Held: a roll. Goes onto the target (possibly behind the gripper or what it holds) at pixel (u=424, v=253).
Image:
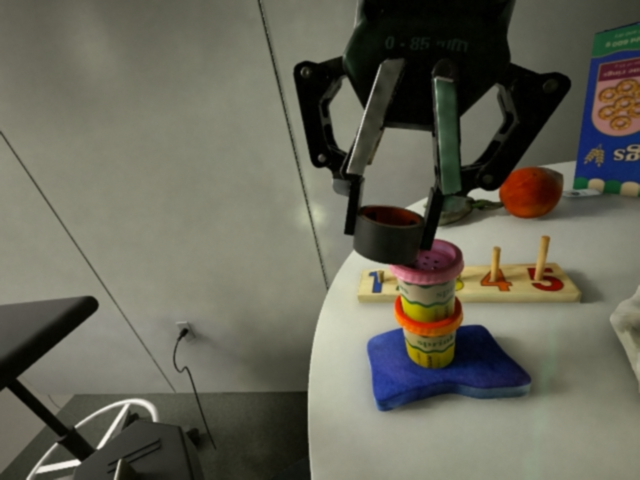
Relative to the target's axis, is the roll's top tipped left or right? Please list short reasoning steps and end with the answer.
Leading end at [384, 249]
20 mm back along its center line: [389, 222]
If it were straight, that would be at [381, 223]
The difference has a component of 7.7 px right
At about 1.51 px/mm, that's 7.7 / 1.51 = 5.1 mm
Its top leans asin(5.1 / 20) = 15° that way, so its leading end points left
So: right

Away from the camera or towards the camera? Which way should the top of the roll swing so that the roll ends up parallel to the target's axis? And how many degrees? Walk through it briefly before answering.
If it were straight, the roll would be seen about 60° from end-on
It's seen about 65° from end-on
Its top leans 65 - 60 = 5° away from the camera, so its leading end points towards the camera
So: 5° towards

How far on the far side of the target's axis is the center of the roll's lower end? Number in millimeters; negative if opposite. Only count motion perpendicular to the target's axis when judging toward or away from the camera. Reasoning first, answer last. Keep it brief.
Leading end at [384, 249], target at [424, 253]
Gap along the axis ≈ 10.4 mm
Pushed straight on, it lands at [386, 261]
Its miss has a component of 5.4 px towards the camera
Scale that way ≈ 0.73 px/mm
Offset = 5.4 / 0.73 = 7.4 mm
So: -7.4

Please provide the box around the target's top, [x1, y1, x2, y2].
[389, 237, 462, 273]

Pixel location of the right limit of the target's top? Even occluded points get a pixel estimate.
[462, 251]

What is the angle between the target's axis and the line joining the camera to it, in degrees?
59

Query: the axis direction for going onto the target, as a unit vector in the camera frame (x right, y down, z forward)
[0.21, 0.87, 0.44]

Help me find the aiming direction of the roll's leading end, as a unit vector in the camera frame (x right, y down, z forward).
[-0.07, 0.90, 0.42]

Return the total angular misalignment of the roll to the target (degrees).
16
